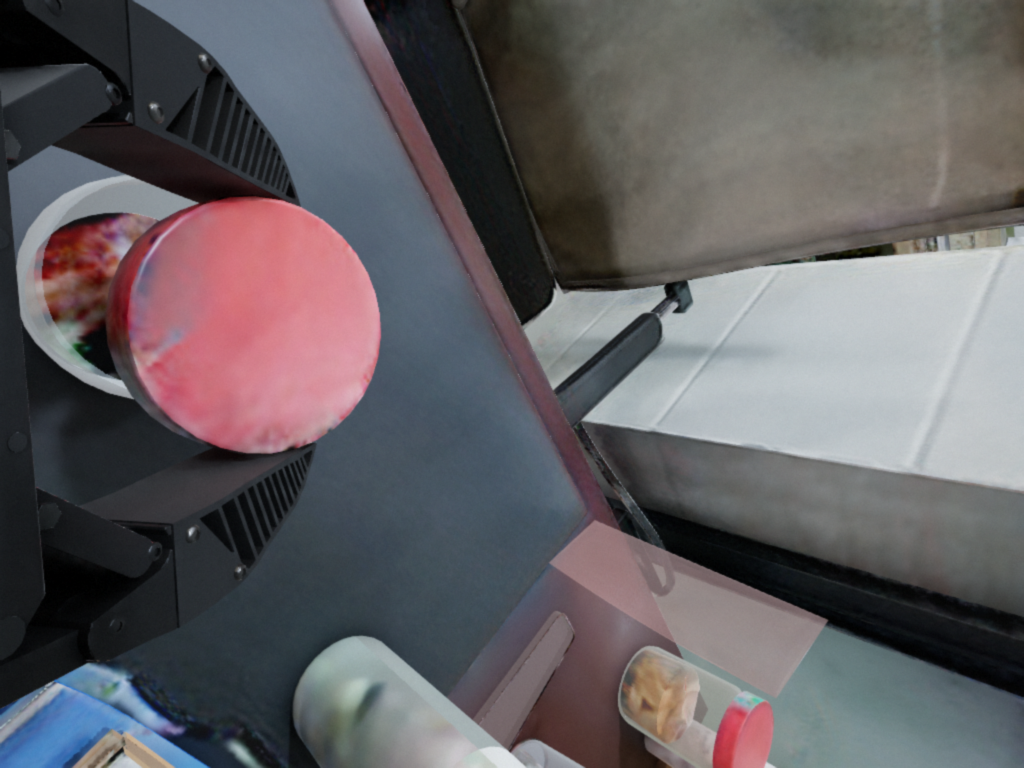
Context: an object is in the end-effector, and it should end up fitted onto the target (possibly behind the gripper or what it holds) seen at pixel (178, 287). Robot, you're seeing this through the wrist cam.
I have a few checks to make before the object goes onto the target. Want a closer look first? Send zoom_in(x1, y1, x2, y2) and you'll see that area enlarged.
zoom_in(0, 0, 630, 630)
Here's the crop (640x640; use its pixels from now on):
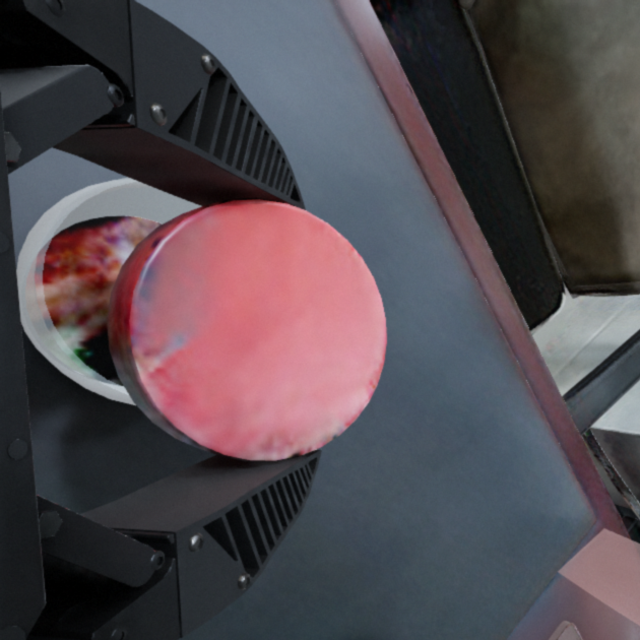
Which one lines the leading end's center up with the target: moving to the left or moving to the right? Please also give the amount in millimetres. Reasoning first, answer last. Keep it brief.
Leading end at [254, 333], target at [181, 292]
Gap along the axis ≈ 9.7 mm
Pushed straight on, it lands at [244, 333]
Its miss has a component of 60.8 px to the right
Scale that way ≈ 3.8 px/mm
Offset = 60.8 / 3.8 = 16.0 mm
So: 16.0 mm left
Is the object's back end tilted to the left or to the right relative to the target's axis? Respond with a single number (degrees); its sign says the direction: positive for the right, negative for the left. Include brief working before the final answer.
Leading end at [254, 333]
10 mm back along its center line: [270, 333]
If it were straight, that would be at [265, 333]
The difference has a component of 5.0 px to the right
At about 3.78 px/mm, that's 5.0 / 3.78 = 1.3 mm
Its back end leans asin(1.3 / 10) = 7° that way, so its leading end points to the left
So: 7
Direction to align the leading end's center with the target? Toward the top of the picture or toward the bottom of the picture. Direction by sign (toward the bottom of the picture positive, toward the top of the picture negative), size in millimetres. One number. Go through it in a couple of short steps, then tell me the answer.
Leading end at [254, 333], target at [181, 292]
Gap along the axis ≈ 9.7 mm
Pushed straight on, it lands at [244, 333]
Its miss has a component of 39.7 px toward the bottom of the picture
Scale that way ≈ 3.47 px/mm
Offset = 39.7 / 3.47 = 11.4 mm
So: -11.4
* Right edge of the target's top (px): [295, 296]
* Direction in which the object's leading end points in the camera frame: [-0.76, -0.07, 0.65]
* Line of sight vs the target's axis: 11°
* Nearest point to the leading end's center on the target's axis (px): [189, 290]
